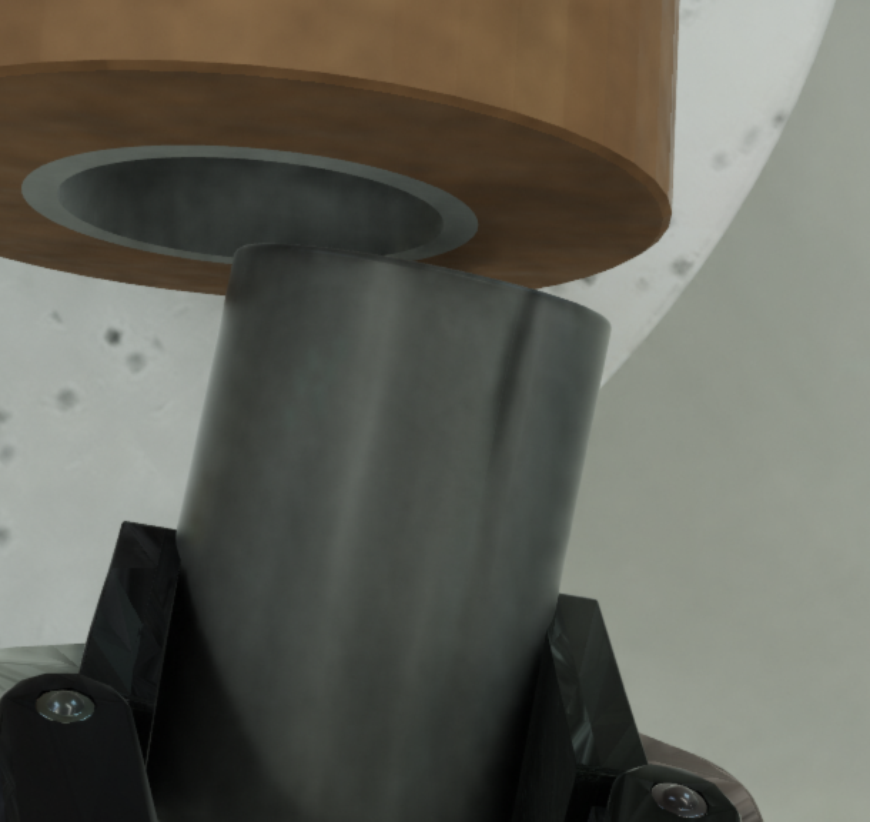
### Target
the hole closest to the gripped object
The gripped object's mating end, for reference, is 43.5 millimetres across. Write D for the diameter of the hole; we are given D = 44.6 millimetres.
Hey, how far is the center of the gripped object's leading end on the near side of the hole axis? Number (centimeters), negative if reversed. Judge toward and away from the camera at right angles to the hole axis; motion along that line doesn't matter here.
0.28
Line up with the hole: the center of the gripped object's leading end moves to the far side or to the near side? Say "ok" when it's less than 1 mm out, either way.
Far side
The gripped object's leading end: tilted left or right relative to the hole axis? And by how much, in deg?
Right, 8°
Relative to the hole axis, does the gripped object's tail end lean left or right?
Left
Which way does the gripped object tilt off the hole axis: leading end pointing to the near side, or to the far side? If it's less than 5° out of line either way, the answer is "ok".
Near side
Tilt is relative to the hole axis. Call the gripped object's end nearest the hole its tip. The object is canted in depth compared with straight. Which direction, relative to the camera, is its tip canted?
Toward the camera
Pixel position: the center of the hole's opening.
[251, 215]
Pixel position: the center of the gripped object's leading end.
[423, 287]
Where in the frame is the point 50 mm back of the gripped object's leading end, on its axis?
[335, 720]
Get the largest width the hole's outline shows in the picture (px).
386 px
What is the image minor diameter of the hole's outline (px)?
99 px
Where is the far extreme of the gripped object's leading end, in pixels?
[414, 305]
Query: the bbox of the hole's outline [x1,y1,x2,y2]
[57, 157, 442, 260]
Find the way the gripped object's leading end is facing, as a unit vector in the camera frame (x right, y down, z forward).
[0.20, -0.98, 0.03]
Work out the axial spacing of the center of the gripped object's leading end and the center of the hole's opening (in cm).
0.77 cm
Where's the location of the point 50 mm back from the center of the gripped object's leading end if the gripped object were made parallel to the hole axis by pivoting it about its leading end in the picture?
[397, 734]
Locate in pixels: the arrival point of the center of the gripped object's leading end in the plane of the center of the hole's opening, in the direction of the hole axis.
[427, 220]
